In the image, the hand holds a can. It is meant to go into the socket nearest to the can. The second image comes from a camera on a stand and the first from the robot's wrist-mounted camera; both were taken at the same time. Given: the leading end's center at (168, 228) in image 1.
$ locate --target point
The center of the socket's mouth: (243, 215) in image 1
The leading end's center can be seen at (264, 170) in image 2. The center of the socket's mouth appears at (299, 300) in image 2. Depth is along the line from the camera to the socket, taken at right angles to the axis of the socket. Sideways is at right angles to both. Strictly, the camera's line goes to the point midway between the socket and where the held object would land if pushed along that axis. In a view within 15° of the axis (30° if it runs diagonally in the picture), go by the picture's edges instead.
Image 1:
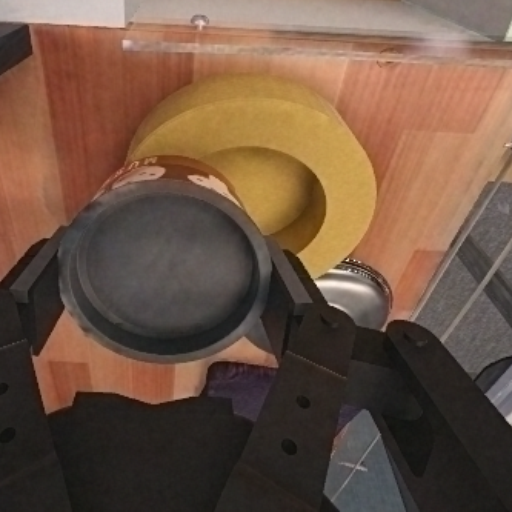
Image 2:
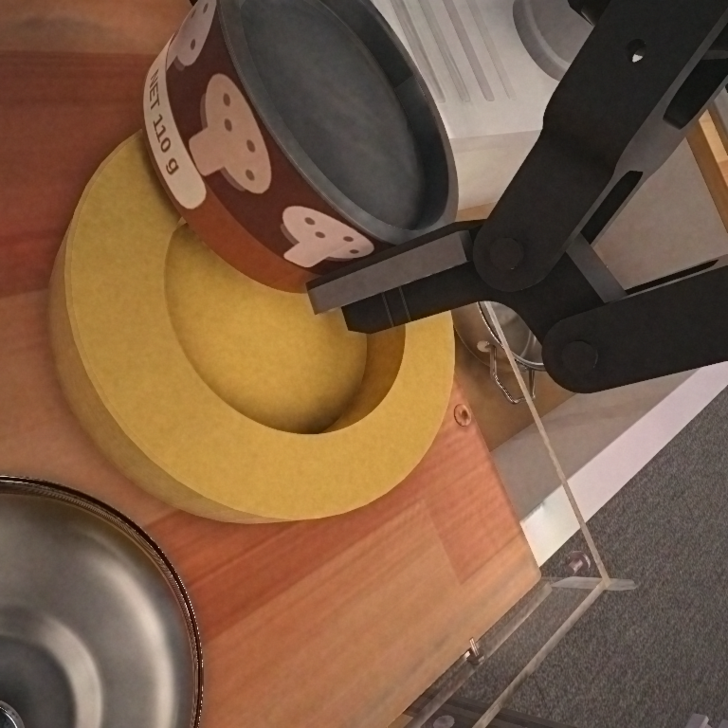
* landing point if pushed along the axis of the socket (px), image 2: (248, 189)
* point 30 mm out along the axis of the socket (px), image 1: (251, 275)
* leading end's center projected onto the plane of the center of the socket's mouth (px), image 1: (170, 213)
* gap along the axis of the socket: 9.1 mm
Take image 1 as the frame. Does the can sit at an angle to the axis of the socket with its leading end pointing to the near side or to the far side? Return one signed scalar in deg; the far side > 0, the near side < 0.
14
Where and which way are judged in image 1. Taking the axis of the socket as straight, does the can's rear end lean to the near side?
yes
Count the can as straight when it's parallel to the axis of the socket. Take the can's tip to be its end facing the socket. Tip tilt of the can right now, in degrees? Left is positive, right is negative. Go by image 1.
+2°
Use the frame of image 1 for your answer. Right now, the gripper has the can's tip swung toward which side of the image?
Left
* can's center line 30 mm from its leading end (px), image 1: (163, 278)
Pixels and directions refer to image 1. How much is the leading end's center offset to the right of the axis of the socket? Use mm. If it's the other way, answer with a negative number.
-29.7
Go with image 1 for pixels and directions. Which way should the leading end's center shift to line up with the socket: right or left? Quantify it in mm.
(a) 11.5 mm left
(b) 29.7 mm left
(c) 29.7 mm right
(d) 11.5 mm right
c
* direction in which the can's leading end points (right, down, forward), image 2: [-0.73, 0.30, 0.61]
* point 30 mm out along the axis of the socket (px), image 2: (371, 250)
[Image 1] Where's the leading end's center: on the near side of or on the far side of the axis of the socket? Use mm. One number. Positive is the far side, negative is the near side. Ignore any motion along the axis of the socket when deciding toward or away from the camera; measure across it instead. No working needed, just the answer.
-1.5
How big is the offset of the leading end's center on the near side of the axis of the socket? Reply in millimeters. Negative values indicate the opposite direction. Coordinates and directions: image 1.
1.5
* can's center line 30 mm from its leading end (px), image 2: (358, 94)
